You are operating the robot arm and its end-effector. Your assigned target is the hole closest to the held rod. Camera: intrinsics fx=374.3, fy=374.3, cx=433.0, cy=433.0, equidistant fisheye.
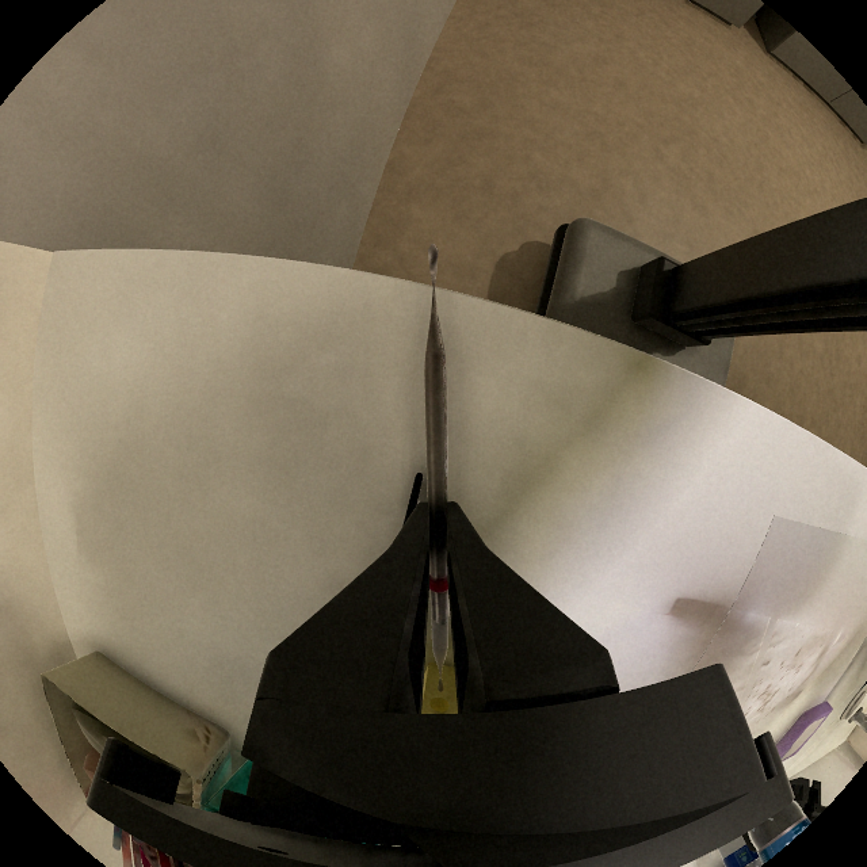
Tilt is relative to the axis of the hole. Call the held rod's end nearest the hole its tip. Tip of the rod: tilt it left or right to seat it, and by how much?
Left by 12°
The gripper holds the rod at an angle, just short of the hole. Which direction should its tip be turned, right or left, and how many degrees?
Left, 12 degrees
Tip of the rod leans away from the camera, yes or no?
Yes
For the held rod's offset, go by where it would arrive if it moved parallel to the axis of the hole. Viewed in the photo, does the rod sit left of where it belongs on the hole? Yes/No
Yes
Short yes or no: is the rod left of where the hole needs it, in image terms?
Yes
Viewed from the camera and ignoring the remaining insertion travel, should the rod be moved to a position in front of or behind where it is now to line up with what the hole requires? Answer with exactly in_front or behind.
in_front
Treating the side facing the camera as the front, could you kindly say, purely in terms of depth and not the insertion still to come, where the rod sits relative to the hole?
Behind it
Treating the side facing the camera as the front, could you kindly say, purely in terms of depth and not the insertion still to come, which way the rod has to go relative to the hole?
Toward the front
